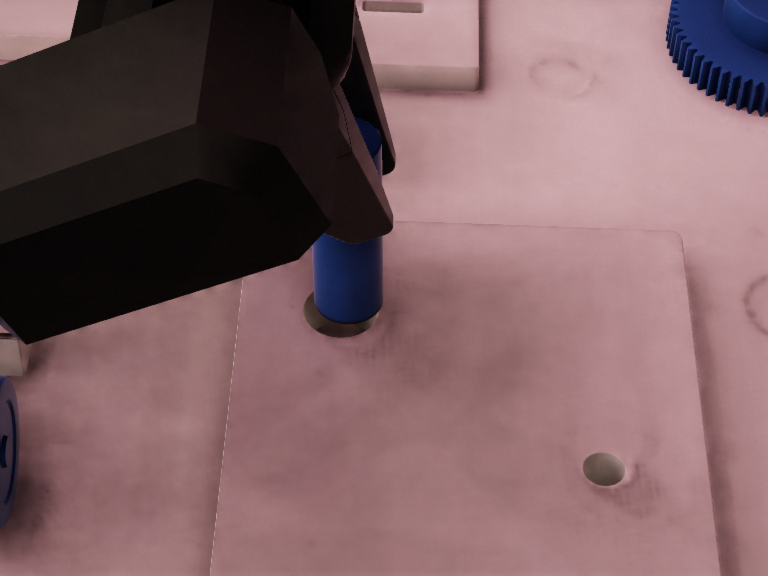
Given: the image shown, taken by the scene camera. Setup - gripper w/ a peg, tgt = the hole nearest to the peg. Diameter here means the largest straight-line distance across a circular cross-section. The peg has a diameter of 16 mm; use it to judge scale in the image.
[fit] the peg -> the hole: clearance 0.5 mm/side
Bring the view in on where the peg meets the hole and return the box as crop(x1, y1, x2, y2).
crop(260, 200, 430, 370)
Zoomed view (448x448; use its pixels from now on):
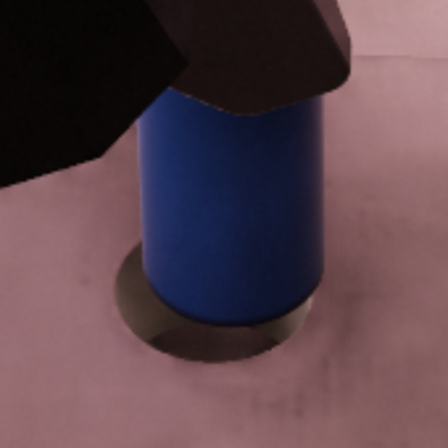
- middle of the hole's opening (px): [213, 289]
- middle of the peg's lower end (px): [234, 264]
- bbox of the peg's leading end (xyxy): [143, 198, 325, 331]
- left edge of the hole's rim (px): [115, 288]
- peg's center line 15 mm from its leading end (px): [230, 145]
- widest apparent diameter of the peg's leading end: 182 px
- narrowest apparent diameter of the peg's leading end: 133 px
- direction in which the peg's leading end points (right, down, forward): [0.01, 0.68, 0.73]
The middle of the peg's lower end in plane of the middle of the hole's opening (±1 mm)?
no
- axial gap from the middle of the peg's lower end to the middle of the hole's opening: 3.3 mm
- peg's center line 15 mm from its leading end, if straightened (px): [235, 143]
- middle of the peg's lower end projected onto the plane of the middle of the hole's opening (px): [234, 289]
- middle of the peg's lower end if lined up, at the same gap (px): [213, 263]
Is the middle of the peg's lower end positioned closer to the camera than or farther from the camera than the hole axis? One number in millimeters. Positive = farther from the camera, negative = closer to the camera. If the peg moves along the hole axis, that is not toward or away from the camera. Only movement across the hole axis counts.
0.0
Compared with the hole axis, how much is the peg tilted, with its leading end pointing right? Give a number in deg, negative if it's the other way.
2
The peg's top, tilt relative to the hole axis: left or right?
left
